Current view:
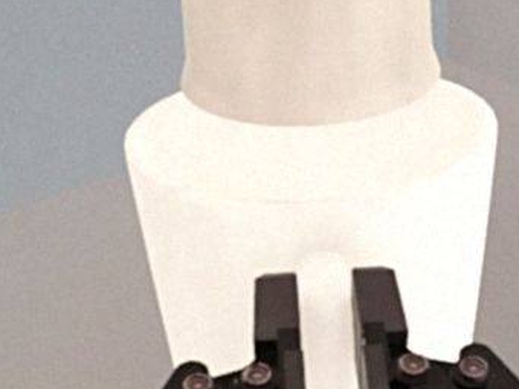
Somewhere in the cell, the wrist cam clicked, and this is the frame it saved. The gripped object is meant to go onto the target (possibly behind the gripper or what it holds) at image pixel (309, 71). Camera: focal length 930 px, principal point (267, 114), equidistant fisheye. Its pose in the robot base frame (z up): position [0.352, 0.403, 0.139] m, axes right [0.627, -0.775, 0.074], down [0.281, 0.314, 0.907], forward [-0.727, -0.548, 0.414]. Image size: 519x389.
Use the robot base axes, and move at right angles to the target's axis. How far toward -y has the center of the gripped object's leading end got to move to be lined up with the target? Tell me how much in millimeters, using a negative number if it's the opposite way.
0.2
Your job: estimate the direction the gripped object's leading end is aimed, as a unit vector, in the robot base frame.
[-0.05, -0.05, -1.00]
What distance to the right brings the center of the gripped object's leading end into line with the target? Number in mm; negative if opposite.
0.7
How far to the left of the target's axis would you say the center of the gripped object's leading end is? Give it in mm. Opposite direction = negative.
0.7
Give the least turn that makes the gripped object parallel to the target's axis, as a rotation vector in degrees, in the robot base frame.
[3, -3, 0]
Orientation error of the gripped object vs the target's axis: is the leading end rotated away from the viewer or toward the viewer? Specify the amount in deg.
Away, 4 degrees
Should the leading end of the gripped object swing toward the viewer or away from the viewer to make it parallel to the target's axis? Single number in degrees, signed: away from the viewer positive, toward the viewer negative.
-4
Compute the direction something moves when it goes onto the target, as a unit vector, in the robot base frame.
[0.00, 0.00, -1.00]
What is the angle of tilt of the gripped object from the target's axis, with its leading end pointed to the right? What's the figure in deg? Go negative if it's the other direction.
0
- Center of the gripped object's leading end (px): (310, 122)
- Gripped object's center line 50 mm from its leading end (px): (319, 296)
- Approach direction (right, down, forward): [-0.07, -0.91, -0.41]
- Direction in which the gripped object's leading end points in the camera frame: [-0.07, -0.93, -0.35]
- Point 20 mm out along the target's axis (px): (314, 145)
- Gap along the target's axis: 13.7 mm
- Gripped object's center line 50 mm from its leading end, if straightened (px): (319, 288)
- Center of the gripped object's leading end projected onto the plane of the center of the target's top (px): (306, 70)
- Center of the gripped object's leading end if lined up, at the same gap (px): (313, 122)
